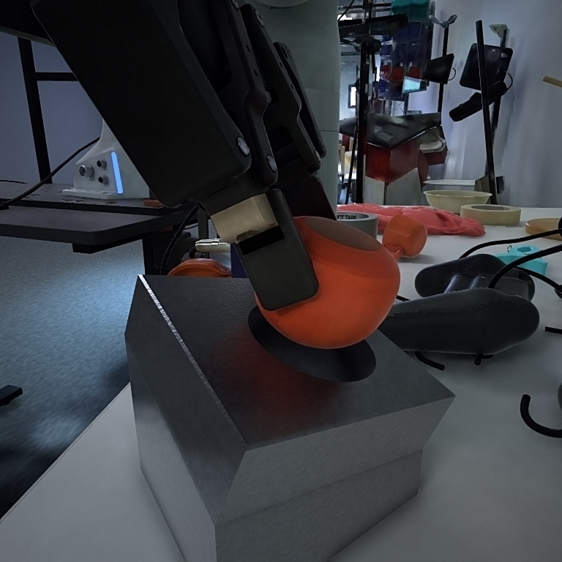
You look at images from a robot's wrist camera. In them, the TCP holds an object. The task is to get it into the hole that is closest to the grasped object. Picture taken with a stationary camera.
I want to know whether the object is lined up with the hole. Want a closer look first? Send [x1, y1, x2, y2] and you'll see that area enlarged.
[170, 180, 440, 450]
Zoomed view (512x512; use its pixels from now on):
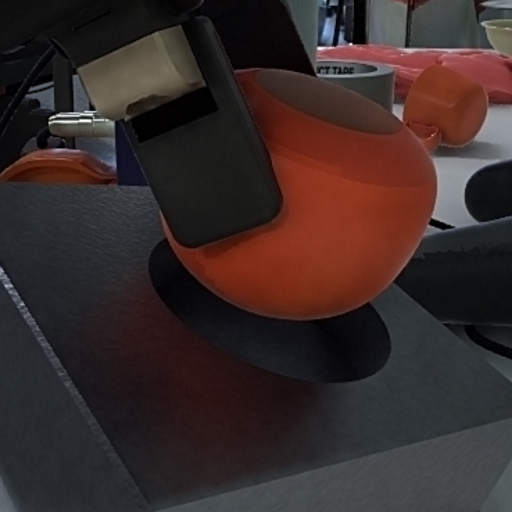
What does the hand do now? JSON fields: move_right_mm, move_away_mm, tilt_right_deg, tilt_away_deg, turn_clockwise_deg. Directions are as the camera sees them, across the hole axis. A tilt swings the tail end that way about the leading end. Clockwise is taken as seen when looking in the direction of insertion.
{"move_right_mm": 4.5, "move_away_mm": -4.1, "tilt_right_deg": 1, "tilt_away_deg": 1, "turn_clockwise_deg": 0}
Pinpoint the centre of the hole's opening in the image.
(271,297)
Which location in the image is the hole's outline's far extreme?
(290,248)
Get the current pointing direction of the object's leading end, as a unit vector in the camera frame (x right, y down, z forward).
[-0.30, 0.87, 0.39]
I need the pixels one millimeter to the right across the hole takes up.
4.6
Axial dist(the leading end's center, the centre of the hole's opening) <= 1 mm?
Yes
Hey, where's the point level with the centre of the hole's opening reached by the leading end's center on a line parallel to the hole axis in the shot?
(255,280)
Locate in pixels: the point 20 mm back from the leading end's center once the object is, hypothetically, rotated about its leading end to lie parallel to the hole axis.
(288,201)
